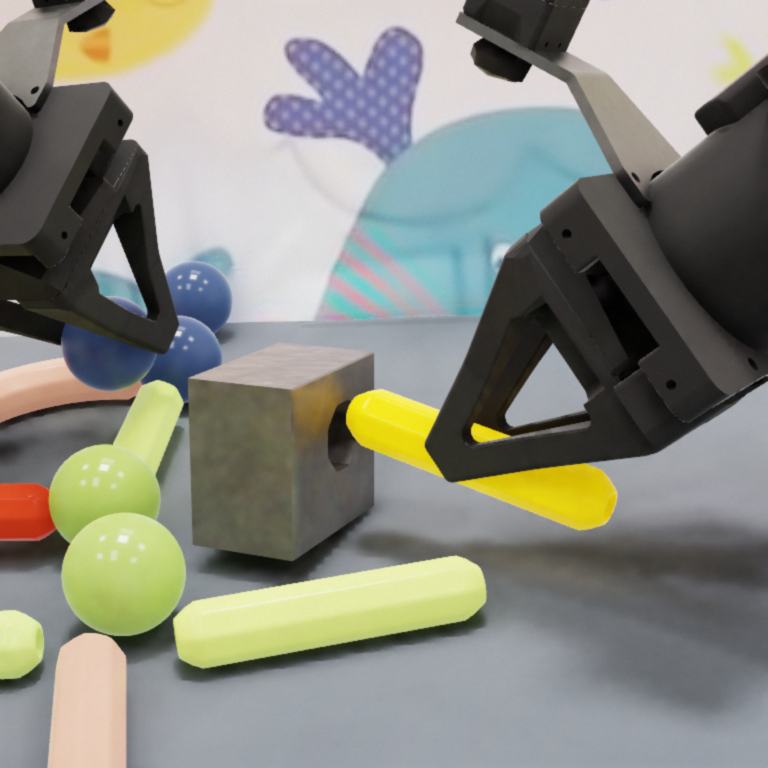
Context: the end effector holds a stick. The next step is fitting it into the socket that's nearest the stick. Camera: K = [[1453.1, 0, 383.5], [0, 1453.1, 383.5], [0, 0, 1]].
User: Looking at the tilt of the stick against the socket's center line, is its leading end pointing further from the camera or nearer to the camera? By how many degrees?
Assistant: 3 degrees further

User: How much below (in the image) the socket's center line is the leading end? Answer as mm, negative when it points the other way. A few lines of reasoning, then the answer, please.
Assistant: Leading end at [355, 410], socket at [343, 435]
Gap along the axis ≈ 4.2 mm
Pushed straight in, it lands at [343, 409]
Its miss has a component of 25.8 px toward the top of the picture
Scale that way ≈ 3.14 px/mm
Offset = 25.8 / 3.14 = 8.2 mm
=> -8.2

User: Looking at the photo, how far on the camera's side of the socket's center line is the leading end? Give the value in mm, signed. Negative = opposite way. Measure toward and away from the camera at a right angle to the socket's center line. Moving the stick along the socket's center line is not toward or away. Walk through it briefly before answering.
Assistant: Leading end at [355, 410], socket at [343, 435]
Gap along the axis ≈ 4.2 mm
Pushed straight in, it lands at [343, 409]
Its miss has a component of 3.2 px nearer to the camera
Scale that way ≈ 1.31 px/mm
Offset = 3.2 / 1.31 = 2.4 mm
=> 2.4

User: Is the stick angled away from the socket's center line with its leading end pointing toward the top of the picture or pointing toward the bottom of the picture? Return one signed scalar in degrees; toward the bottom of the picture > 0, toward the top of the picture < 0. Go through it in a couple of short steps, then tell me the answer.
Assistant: Leading end at [355, 410]
50 mm back along its center line: [493, 463]
If it were straight, that would be at [504, 427]
The difference has a component of 36.4 px toward the bottom of the picture
At about 3.31 px/mm, that's 36.4 / 3.31 = 11.0 mm
Its rear end leans asin(11.0 / 50) = 13° that way, so its leading end points toward the top of the picture
=> -13
